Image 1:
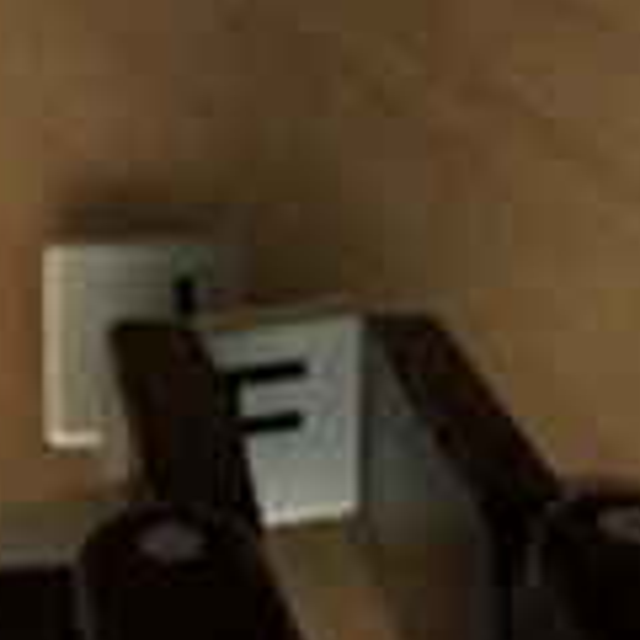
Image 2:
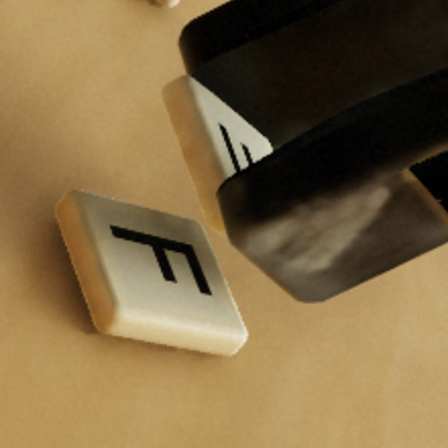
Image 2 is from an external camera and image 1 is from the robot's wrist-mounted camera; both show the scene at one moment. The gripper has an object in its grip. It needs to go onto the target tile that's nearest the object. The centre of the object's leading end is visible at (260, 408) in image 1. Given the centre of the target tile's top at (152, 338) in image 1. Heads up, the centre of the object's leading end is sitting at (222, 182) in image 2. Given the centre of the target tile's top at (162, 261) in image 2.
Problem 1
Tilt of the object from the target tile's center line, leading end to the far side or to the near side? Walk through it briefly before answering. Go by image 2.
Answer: If it were straight, the object would be seen about 61° from end-on
It's seen about 71° from end-on
Its rear end leans 71 - 61 = 10° to the far side, so its leading end points to the near side
=> near side
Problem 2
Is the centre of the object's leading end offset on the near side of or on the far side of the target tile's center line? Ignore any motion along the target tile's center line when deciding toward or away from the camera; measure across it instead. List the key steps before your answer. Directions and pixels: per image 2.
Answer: Image 2: leading end at (222, 182), target tile at (162, 261)
Image 1: leading end at (260, 408), target tile at (152, 338)
Let g be the gap along the axis, d the offset away from image 2's camera, and s the offset to the right in image 2
s ≈ -0.4 mm
In image 2 it looks 11.3 mm out along the axis: 0.84 g + 0.54 d = 11.3
In image 1 it looks 7.4 mm across the axis (down is positive): 0.77 d + 0.64 s = 7.4
Solving: g = 7.1 mm, d = 9.9 mm
=> far side
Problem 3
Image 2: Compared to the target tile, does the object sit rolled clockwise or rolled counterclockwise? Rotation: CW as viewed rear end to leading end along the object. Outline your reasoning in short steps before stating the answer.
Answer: Across its leading end, its midline runs from (197, 114) to (247, 253)
Matched to the target tile, that would run from (204, 119) to (241, 249)
So it's rolled about 9° counterclockwise
=> counterclockwise
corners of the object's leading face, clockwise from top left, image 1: (141, 322), (356, 291), (374, 492), (165, 523)
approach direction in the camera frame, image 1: [-0.19, 0.13, 0.97]
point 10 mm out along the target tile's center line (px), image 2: (211, 201)
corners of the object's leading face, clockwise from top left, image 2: (153, 84), (237, 141), (286, 274), (205, 230)
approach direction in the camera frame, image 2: [-0.65, 0.60, 0.48]
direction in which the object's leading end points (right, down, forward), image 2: [-0.88, 0.42, 0.24]
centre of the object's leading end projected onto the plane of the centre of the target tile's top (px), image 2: (188, 224)
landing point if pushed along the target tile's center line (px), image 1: (235, 409)
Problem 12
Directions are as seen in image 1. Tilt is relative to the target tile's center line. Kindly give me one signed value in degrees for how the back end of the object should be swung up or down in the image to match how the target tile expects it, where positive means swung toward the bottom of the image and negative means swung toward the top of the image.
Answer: -20°
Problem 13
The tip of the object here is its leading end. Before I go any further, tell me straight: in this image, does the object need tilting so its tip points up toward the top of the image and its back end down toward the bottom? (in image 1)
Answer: No
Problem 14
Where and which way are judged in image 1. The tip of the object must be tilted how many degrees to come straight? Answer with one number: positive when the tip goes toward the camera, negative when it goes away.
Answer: +9°
